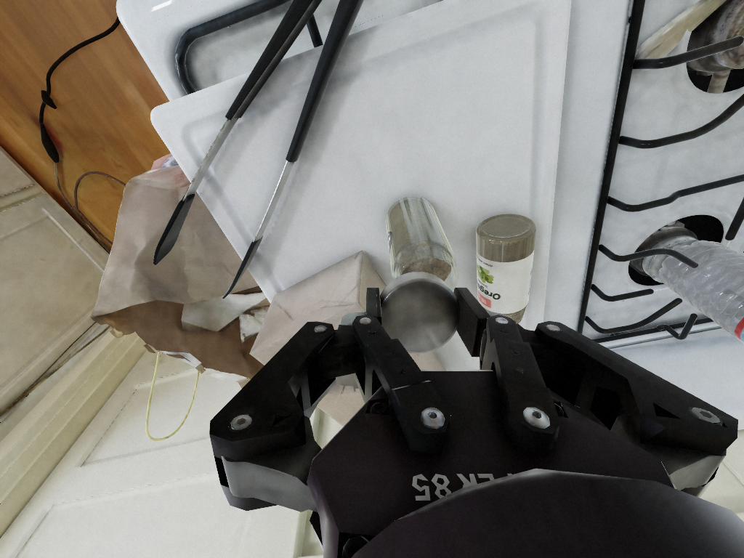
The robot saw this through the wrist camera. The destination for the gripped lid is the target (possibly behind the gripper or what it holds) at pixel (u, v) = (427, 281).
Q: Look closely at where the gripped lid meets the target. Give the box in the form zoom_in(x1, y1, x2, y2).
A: zoom_in(310, 200, 480, 370)
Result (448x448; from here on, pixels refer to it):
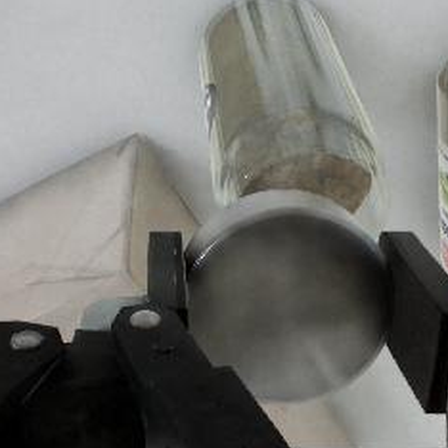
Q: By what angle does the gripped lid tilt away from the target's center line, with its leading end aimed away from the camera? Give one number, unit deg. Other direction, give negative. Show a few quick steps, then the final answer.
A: Leading end at (278, 287)
10 mm back along its center line: (286, 305)
If it were straight, that would be at (284, 319)
The difference has a component of 11.2 px towards the camera
At about 3.44 px/mm, that's 11.2 / 3.44 = 3.3 mm
Its rear end leans asin(3.3 / 10) = 19° that way, so its leading end points away from the camera
Answer: 19
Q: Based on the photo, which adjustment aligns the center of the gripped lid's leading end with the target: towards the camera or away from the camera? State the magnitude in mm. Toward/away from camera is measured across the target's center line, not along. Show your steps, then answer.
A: Leading end at (278, 287), target at (308, 215)
Gap along the axis ≈ 21.4 mm
Pushed straight on, it lands at (266, 226)
Its miss has a component of 1.5 px away from the camera
Scale that way ≈ 3.26 px/mm
Offset = 1.5 / 3.26 = 0.5 mm
Answer: Towards, 0.5 mm
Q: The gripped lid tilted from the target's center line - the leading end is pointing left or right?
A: Left
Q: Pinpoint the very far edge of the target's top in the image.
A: (320, 274)
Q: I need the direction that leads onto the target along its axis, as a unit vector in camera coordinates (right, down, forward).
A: [-0.02, -0.60, 0.80]
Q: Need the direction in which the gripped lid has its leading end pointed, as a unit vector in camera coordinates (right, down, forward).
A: [-0.03, -0.29, 0.96]
